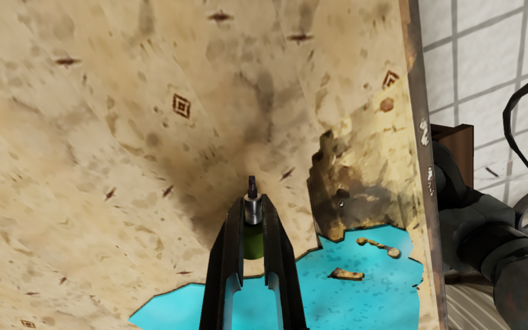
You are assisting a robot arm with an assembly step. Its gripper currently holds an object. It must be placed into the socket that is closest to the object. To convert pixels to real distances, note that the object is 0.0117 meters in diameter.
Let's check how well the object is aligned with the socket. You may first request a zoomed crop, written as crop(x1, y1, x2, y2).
crop(200, 160, 310, 270)
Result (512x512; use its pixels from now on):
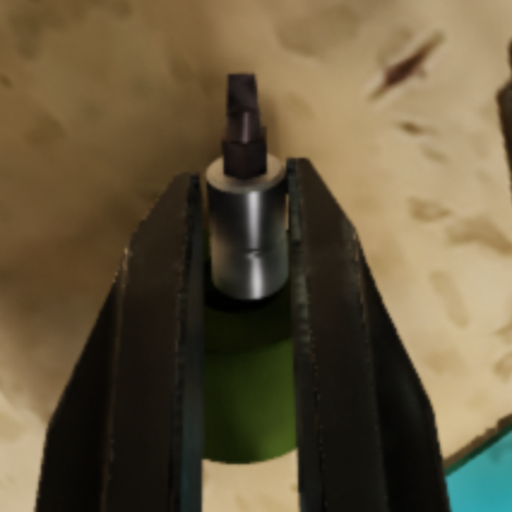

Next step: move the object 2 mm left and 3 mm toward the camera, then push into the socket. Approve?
Not yet. That move goes the wrong way. Shift the object 2 mm left and 3 mm away from the camera. Then slide it straight in.
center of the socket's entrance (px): (239, 280)
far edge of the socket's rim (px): (238, 250)
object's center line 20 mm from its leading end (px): (245, 166)
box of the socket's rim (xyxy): [191, 250, 287, 312]
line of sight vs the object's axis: 52 degrees
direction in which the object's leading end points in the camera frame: [0.02, 0.93, 0.35]
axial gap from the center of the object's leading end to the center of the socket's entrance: 3 mm
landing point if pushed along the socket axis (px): (251, 291)
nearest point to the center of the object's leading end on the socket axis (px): (238, 265)
